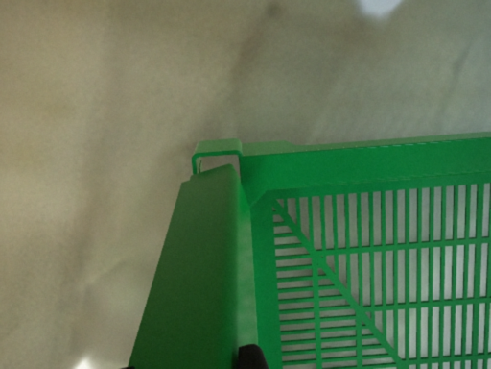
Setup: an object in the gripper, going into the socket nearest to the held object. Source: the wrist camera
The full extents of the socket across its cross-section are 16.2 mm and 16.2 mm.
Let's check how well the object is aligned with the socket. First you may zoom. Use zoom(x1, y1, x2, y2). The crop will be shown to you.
zoom(150, 140, 290, 280)
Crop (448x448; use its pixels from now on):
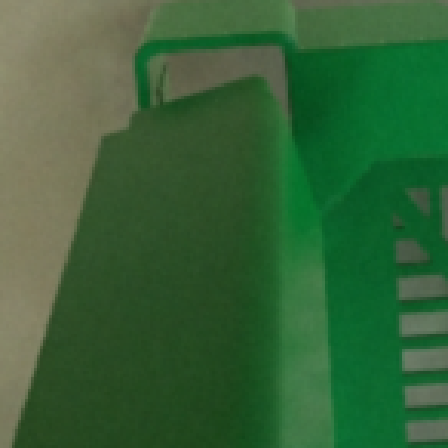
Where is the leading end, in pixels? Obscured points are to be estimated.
[220, 154]
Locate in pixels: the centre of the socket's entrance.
[221, 116]
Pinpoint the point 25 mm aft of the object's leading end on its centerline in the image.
[212, 238]
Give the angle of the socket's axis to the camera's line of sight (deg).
14
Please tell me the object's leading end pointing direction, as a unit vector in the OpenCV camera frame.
[-0.01, -0.33, 0.95]
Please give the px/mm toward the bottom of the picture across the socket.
8.4
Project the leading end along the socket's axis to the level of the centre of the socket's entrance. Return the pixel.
[221, 138]
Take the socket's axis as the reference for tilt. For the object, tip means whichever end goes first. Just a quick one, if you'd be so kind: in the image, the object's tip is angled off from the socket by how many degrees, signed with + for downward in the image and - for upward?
-4°
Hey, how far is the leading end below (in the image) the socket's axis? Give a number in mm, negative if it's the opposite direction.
3
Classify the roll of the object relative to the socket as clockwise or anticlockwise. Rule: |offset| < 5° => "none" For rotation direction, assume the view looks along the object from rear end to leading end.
anticlockwise
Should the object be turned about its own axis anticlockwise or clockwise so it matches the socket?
clockwise
